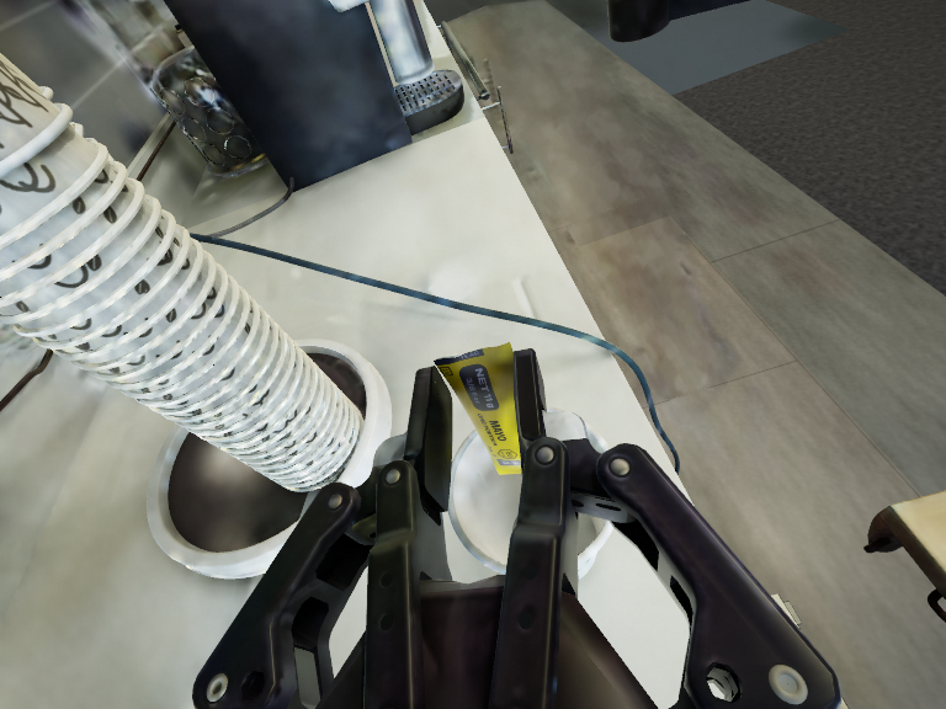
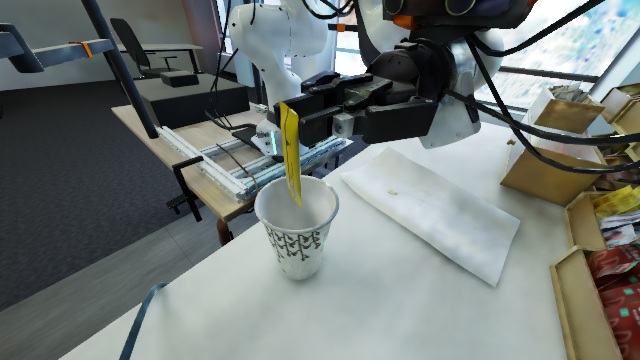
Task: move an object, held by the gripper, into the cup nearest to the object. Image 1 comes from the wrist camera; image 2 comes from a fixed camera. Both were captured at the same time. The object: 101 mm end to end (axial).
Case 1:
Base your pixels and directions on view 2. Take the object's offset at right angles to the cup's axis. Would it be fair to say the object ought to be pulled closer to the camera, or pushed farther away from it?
pushed

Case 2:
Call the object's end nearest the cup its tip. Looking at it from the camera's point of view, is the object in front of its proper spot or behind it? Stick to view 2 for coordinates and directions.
front

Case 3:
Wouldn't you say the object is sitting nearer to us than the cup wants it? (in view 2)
Yes

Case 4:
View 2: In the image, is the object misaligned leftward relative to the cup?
Yes

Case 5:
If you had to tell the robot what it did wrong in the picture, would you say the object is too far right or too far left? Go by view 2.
I'd say it's too far left.

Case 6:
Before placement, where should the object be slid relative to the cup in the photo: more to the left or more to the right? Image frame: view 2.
It should be slid more to the right.

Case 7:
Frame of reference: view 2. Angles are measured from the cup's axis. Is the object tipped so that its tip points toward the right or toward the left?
Its tip points toward the right.

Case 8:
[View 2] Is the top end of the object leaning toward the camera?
Yes

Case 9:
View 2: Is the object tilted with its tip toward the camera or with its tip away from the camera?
It's tilted 3° with its tip away from the camera.
